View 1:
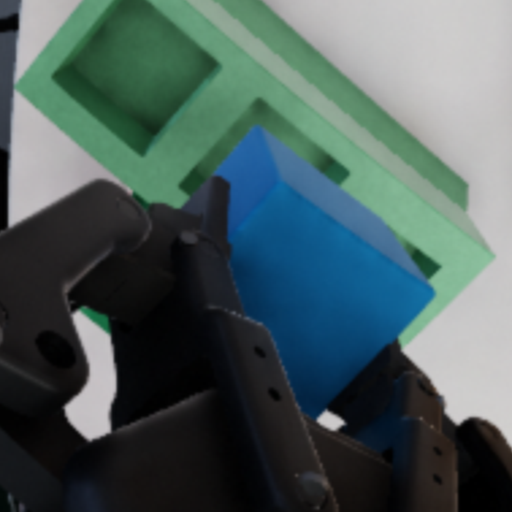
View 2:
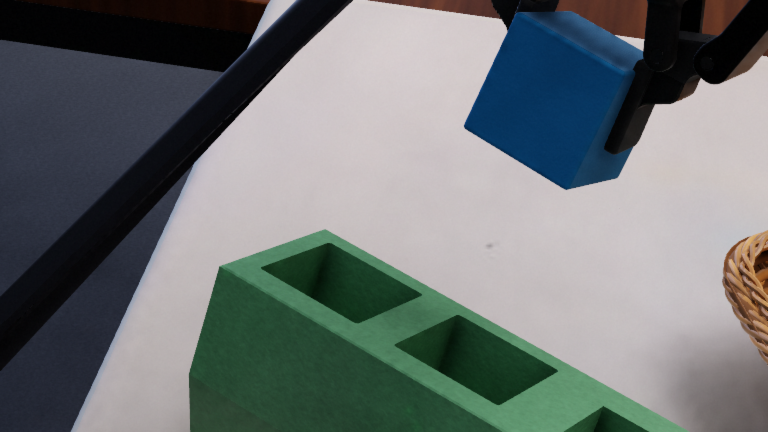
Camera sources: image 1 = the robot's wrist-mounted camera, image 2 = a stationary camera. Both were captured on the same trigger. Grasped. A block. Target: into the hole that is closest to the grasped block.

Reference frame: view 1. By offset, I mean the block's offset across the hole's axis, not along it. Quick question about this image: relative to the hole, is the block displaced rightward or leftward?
It's displaced rightward.

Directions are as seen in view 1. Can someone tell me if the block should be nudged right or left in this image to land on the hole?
It should be nudged left.

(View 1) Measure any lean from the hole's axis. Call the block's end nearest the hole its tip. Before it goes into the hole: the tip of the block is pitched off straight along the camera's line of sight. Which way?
Away from the lens

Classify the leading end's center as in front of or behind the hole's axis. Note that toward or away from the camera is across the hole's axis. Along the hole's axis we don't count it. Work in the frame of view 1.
in front

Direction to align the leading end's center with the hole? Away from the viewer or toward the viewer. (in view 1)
away
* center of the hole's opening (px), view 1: x=264, y=180
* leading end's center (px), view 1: x=265, y=237
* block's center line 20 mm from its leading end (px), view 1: x=274, y=267
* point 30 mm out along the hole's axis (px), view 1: x=263, y=209
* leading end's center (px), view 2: x=540, y=154
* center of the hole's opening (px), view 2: x=477, y=358
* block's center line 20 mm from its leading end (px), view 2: x=563, y=108
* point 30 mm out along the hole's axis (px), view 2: x=500, y=292
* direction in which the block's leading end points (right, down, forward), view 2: [-0.39, 0.86, 0.33]
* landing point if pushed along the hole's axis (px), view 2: x=475, y=341
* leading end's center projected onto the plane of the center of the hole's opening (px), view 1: x=267, y=147

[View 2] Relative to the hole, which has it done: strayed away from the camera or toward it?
away

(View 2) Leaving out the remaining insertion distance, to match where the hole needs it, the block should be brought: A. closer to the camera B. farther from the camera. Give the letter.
A
